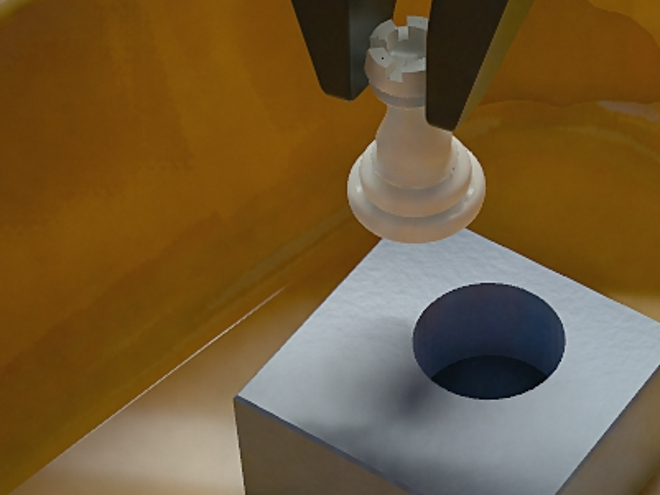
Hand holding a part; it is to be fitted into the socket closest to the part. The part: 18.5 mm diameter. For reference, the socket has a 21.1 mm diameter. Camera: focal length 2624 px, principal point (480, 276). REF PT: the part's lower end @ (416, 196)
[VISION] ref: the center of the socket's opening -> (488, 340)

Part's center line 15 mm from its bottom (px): (412, 117)
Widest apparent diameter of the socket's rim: 153 px
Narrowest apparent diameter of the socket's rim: 117 px
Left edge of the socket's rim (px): (412, 342)
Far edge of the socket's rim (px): (486, 282)
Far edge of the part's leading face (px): (416, 147)
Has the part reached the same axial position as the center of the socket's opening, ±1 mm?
No
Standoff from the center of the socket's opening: 18.8 mm
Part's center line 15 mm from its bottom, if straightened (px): (413, 117)
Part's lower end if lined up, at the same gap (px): (487, 248)
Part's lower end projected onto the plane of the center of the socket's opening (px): (420, 288)
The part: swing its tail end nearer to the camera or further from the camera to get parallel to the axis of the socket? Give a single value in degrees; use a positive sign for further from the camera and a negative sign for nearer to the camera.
0
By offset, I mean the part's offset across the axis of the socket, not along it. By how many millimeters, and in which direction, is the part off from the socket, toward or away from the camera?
9.7 mm away from the camera
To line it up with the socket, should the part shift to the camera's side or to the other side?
the camera's side
